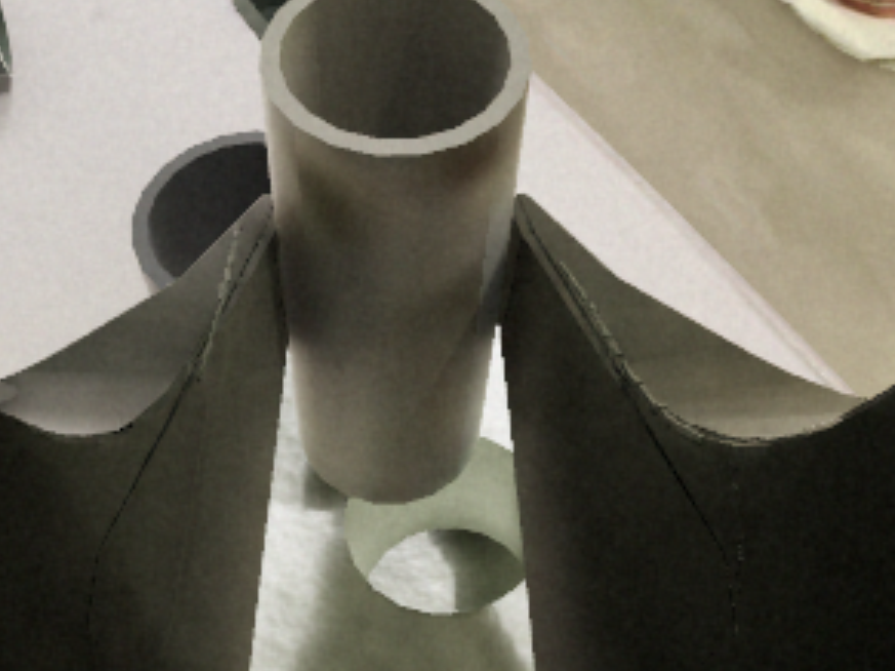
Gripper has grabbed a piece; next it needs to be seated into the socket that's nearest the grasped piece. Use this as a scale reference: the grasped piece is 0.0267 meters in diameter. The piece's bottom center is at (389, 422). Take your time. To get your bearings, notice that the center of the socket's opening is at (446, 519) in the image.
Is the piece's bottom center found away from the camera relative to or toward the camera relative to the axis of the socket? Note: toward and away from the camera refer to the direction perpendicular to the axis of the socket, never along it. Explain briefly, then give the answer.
Bottom at (389, 422), socket at (446, 519)
Gap along the axis ≈ 4.3 mm
Pushed straight in, it lands at (390, 436)
Its miss has a component of 87.2 px away from the camera
Scale that way ≈ 5.97 px/mm
Offset = 87.2 / 5.97 = 14.6 mm
So: Away
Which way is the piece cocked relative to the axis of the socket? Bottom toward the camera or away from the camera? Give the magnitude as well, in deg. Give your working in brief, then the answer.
If it were straight, the piece would be seen about 29° from end-on
It's seen about 28° from end-on
Its top leans 29 - 28 = 1° toward the camera, so its bottom points away from the camera
So: 1 degree away
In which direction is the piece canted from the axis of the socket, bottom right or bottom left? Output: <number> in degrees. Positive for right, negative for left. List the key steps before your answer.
Bottom at (389, 422)
50 mm back along its center line: (393, 214)
If it were straight, that would be at (366, 209)
The difference has a component of 26.6 px right
At about 8.73 px/mm, that's 26.6 / 8.73 = 3.0 mm
Its top leans asin(3.0 / 50) = 3° that way, so its bottom points left
So: -3
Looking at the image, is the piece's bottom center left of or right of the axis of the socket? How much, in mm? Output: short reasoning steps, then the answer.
Bottom at (389, 422), socket at (446, 519)
Gap along the axis ≈ 4.3 mm
Pushed straight in, it lands at (390, 436)
Its miss has a component of 49.7 px left
Scale that way ≈ 6.8 px/mm
Offset = 49.7 / 6.8 = 7.3 mm
So: 7.3 mm left
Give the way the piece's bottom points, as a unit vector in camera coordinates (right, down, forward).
[0.03, 0.70, 0.71]
